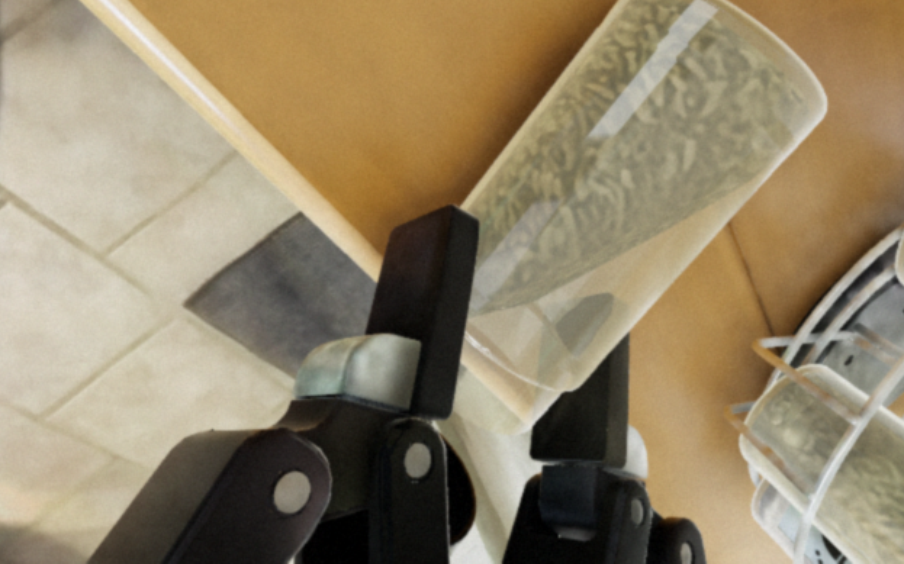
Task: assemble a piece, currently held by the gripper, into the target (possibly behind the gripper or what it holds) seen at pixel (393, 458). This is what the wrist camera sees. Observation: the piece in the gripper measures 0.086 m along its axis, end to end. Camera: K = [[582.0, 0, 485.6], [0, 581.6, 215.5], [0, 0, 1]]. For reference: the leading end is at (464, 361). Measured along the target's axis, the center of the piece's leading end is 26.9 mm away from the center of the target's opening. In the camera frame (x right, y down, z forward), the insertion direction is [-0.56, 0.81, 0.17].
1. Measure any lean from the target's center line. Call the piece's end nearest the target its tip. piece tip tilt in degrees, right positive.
-4
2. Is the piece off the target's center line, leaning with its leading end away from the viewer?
Yes
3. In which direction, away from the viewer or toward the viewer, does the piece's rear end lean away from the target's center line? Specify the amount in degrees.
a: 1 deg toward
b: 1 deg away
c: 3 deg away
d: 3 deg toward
d
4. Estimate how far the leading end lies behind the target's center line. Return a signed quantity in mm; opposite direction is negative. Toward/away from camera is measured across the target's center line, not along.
3.7
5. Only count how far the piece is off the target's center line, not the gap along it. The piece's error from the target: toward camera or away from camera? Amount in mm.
Away from camera, 3.7 mm.
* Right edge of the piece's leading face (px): (533, 421)
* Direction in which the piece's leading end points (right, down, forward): [-0.60, 0.77, 0.22]
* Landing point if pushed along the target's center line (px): (400, 451)
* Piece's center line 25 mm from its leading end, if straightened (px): (528, 272)
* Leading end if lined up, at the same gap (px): (458, 366)
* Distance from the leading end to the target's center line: 3.7 mm
